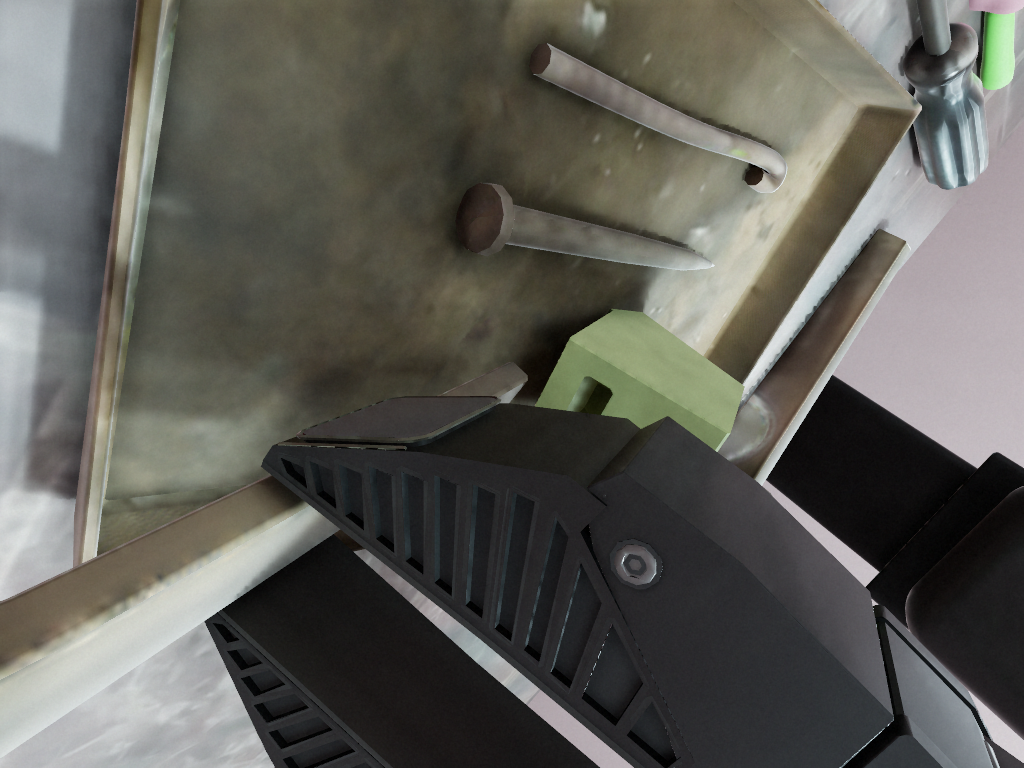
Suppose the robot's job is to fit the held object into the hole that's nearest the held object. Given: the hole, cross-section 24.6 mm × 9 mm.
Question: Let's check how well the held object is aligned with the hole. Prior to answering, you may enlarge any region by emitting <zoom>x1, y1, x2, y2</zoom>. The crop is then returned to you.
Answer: <zoom>400, 270, 660, 530</zoom>
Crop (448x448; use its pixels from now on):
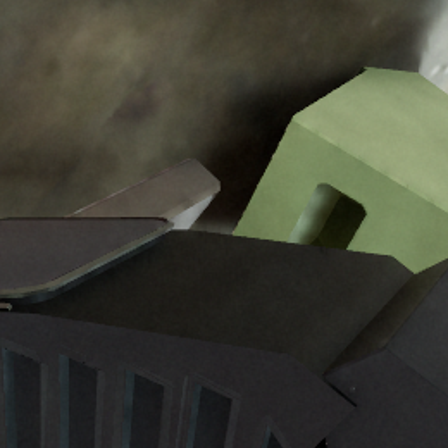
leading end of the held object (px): [170, 217]
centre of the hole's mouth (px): [310, 256]
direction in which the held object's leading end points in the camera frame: [0.40, -0.23, 0.89]
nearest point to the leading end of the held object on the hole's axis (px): [287, 279]
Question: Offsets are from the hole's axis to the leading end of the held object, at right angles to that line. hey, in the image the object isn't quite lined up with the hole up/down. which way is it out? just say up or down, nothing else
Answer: up
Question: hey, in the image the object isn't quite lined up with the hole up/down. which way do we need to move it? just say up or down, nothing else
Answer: down
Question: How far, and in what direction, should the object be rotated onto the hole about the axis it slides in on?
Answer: 12.1 degrees counterclockwise
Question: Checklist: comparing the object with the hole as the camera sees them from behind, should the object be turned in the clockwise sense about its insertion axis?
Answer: No
